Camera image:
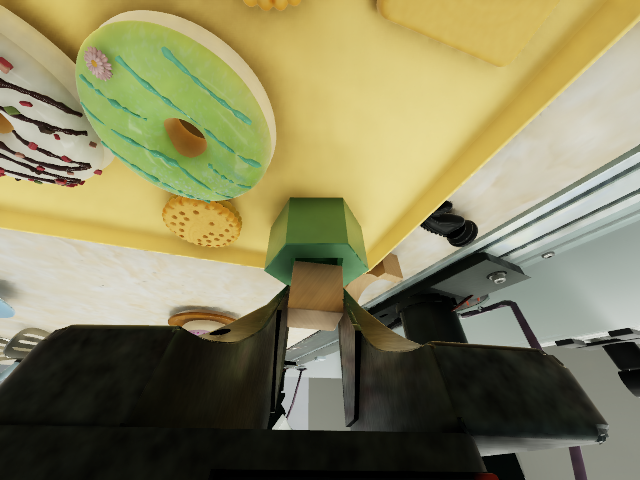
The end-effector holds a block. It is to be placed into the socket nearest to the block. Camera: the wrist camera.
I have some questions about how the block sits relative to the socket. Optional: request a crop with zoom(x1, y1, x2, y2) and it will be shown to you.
zoom(260, 200, 380, 320)
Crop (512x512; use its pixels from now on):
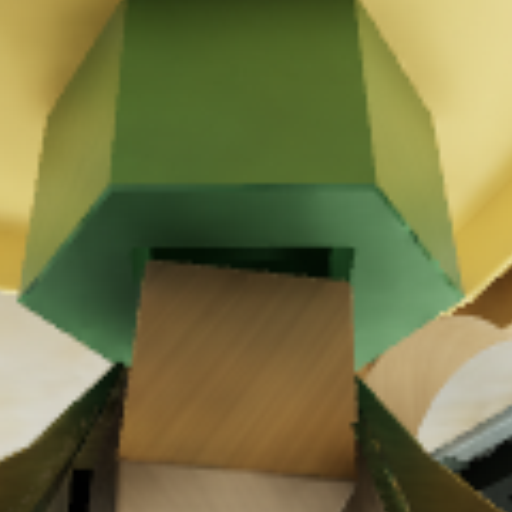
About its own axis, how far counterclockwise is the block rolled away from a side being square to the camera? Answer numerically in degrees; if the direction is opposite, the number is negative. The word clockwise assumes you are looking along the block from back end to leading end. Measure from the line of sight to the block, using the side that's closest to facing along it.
-5
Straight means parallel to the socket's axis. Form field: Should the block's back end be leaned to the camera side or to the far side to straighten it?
The back end should be leaned 3° to the far side.
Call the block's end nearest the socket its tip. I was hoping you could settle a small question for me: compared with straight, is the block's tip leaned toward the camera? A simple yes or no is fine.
No
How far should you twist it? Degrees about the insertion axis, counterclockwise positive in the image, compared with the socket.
+7
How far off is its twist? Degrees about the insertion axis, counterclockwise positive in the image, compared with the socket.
-7
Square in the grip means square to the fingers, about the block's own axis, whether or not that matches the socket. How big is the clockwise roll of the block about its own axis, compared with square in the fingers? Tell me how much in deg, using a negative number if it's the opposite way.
6
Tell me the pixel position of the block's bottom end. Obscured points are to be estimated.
(238, 322)
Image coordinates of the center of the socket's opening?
(242, 303)
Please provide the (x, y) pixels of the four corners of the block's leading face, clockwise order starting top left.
(146, 256), (353, 279), (315, 378), (137, 360)
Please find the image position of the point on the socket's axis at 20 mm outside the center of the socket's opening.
(243, 428)
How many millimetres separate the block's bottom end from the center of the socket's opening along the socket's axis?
3 mm
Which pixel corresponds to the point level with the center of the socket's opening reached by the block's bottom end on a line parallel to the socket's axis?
(237, 305)
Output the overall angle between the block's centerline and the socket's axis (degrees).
5 degrees
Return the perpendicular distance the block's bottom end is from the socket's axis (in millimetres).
1 mm
